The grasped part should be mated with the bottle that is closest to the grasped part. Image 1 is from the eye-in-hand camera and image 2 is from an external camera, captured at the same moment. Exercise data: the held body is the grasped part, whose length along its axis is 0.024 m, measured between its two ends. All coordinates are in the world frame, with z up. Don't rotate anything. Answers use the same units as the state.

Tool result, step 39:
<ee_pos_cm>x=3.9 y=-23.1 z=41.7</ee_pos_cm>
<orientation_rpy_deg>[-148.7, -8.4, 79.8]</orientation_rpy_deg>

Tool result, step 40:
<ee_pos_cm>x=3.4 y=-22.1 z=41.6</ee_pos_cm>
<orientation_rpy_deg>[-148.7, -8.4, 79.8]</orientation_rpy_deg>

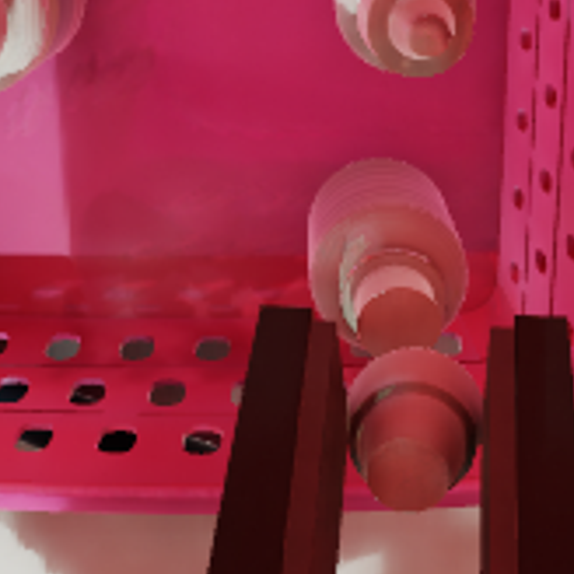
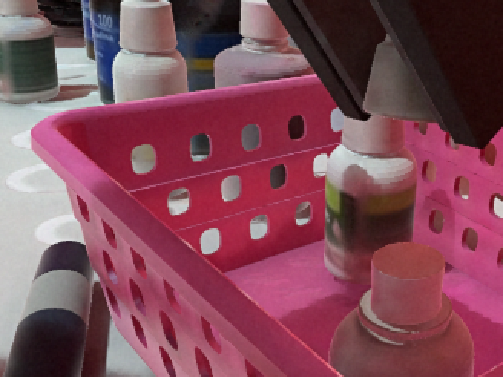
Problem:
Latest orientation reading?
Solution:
[-148.7, -8.4, 79.8]

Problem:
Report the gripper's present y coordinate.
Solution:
-22.1 cm

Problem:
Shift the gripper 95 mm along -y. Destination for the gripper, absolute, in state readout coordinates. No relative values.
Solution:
x=3.4 y=-31.6 z=41.6

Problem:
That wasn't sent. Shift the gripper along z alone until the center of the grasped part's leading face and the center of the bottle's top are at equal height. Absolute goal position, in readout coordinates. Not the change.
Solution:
x=3.4 y=-22.1 z=38.6

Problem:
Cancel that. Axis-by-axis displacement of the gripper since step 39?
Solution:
x=-0.5 y=1.0 z=-0.1
